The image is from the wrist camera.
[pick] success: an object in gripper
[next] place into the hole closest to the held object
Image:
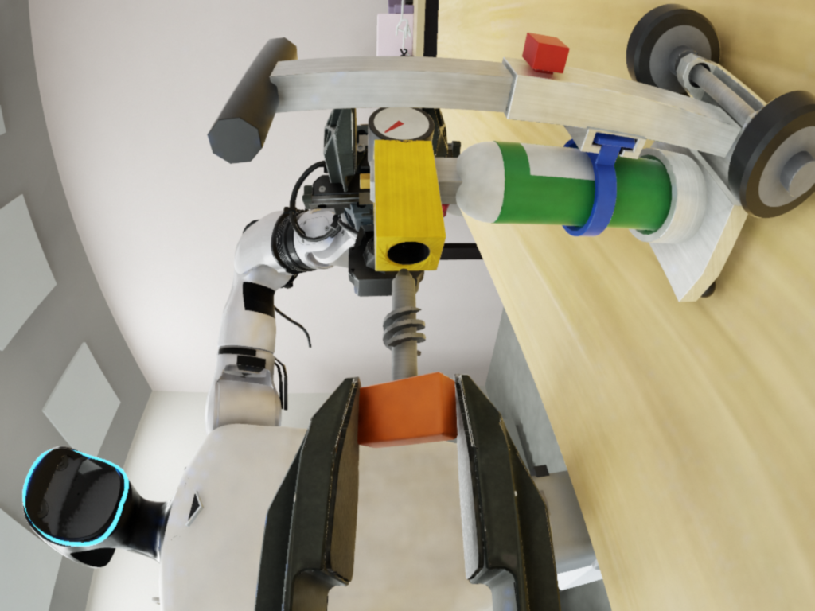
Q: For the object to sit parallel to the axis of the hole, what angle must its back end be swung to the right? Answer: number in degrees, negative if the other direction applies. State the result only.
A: 3.5
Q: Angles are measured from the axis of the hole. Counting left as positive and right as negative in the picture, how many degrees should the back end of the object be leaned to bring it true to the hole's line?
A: -3.5°
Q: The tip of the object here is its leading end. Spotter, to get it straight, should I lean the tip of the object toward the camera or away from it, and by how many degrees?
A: Toward the camera, 3.9°
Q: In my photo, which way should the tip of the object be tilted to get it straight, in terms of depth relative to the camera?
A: Toward the camera
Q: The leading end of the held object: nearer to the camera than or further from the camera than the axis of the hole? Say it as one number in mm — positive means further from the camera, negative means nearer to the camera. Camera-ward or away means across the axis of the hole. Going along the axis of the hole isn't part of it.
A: 3.7
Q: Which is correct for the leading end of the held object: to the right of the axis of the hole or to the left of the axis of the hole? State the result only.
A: Left
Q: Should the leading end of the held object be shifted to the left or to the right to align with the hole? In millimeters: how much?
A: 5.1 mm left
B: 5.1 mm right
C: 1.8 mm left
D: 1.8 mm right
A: D
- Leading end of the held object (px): (403, 270)
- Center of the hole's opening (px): (408, 254)
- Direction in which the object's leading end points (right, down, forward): [-0.01, -0.87, 0.49]
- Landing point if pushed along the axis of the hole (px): (403, 261)
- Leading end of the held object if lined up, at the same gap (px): (409, 263)
